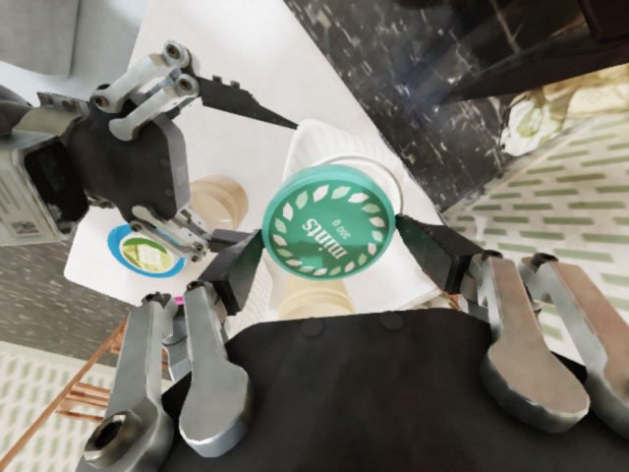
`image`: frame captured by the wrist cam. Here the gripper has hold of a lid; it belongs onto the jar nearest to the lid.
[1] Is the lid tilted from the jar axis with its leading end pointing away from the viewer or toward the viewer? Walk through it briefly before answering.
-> If it were straight, the lid would be seen about 30° from end-on
It's seen about 34° from end-on
Its tail end leans 34 - 30 = 4° away from the viewer, so its leading end points toward the viewer
So: Toward

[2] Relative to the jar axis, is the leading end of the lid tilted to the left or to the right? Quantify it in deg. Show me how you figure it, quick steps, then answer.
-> Leading end at [327, 227]
10 mm back along its center line: [328, 235]
If it were straight, that would be at [328, 234]
The difference has a component of 0.4 px to the left
At about 1.49 px/mm, that's 0.4 / 1.49 = 0.3 mm
Its tail end leans asin(0.3 / 10) = 2° that way, so its leading end points to the right
So: Right, 2°

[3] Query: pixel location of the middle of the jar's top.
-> [345, 217]

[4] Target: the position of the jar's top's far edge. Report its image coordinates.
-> [357, 259]

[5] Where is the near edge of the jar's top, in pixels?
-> [329, 159]

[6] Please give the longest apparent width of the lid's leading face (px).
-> 126 px

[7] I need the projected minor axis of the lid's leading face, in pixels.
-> 105 px

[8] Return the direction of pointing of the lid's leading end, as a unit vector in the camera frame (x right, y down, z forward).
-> [-0.05, -0.59, 0.80]

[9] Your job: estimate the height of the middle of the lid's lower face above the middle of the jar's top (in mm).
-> 8.5 mm

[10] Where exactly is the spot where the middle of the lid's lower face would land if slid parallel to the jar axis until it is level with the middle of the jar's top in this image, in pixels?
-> [325, 221]

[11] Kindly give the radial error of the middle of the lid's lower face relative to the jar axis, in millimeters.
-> 15.1 mm
